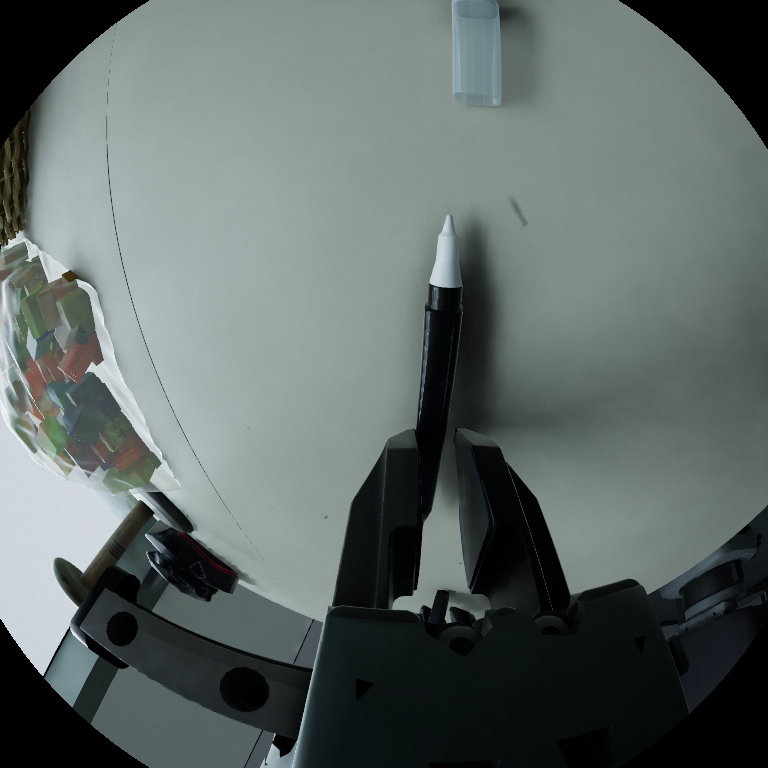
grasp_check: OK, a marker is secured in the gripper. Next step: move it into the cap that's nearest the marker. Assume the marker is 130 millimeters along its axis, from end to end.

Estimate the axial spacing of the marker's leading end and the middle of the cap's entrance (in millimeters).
28.7
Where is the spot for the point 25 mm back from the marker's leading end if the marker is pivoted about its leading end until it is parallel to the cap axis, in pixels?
(442, 309)
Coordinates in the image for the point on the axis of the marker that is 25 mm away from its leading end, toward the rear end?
(443, 312)
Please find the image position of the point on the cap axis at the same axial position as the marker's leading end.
(471, 216)
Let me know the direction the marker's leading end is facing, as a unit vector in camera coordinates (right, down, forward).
[0.00, -0.84, -0.55]
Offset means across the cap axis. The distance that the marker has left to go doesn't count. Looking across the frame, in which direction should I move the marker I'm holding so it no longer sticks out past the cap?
To the right.
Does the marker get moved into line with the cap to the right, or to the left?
right
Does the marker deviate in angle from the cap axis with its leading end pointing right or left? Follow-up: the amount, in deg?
1° left
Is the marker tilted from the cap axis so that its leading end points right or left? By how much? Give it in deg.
1° left
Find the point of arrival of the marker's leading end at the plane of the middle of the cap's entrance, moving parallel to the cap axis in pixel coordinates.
(453, 98)
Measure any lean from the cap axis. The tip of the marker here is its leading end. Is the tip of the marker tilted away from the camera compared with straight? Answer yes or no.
yes
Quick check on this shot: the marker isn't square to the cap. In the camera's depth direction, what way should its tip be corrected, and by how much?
Toward the camera, 4°
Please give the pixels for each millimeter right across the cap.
4.6
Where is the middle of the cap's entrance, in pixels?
(477, 99)
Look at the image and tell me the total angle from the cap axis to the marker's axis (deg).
4
